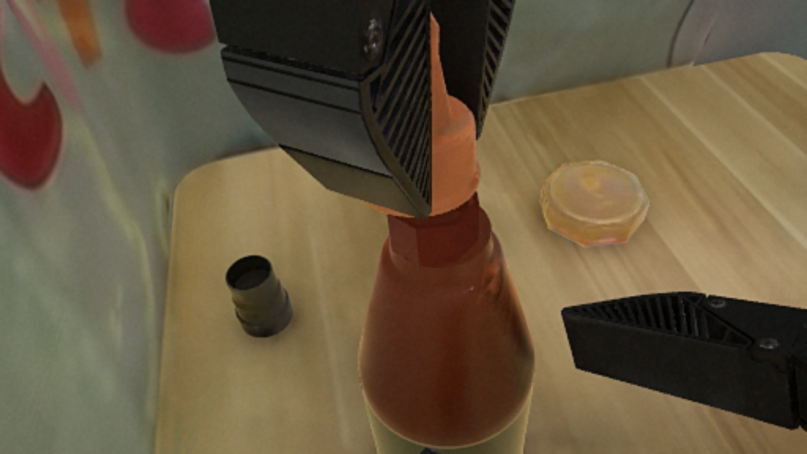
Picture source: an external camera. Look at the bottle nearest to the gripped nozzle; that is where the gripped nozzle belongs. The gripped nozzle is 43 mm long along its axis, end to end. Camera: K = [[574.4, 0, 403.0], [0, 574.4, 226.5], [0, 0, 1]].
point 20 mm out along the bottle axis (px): [427, 131]
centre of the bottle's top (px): [430, 194]
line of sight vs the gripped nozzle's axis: 54.0°
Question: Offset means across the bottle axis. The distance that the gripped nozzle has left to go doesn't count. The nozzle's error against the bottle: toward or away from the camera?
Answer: Away
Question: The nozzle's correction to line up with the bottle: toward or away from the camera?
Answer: Toward
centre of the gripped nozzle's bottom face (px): [415, 177]
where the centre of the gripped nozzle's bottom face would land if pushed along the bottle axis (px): [416, 191]
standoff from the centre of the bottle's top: 4.9 mm
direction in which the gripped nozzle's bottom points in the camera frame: [0.03, 0.75, 0.66]
